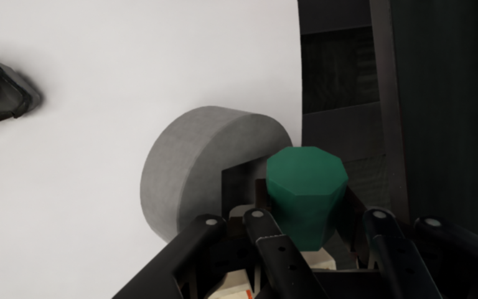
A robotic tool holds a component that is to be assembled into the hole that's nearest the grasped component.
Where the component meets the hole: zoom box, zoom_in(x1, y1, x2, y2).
zoom_in(150, 79, 370, 299)
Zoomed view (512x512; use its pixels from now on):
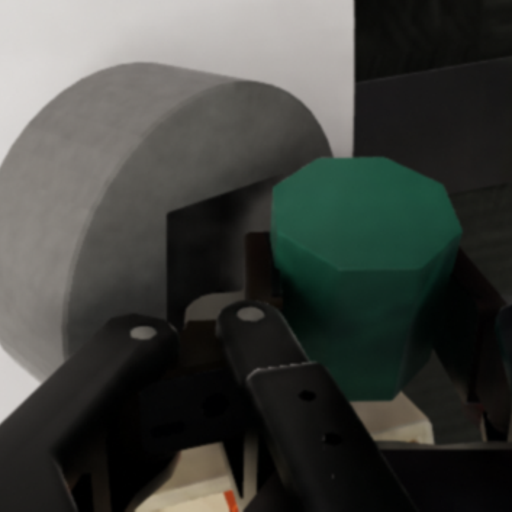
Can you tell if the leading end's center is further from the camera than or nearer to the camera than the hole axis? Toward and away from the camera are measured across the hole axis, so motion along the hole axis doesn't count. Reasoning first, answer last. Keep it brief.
Leading end at (289, 238), hole at (227, 271)
Gap along the axis ≈ 9.7 mm
Pushed straight in, it lands at (259, 226)
Its miss has a component of 13.0 px further from the camera
Scale that way ≈ 2.52 px/mm
Offset = 13.0 / 2.52 = 5.2 mm
Answer: further
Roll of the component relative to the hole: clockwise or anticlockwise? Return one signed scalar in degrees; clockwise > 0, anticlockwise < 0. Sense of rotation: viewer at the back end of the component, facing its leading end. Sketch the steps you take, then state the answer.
Across its leading end, its midline runs from (264, 256) to (314, 221)
Matched to the hole, that would run from (265, 249) to (313, 227)
So it's rolled about 13° anticlockwise
Answer: -13
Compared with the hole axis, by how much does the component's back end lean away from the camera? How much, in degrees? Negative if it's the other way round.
7
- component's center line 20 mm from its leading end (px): (358, 280)
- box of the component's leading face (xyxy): [261, 154, 320, 316]
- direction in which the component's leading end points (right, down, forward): [-0.69, -0.40, 0.60]
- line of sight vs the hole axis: 51°
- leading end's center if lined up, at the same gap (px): (257, 285)
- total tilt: 11°
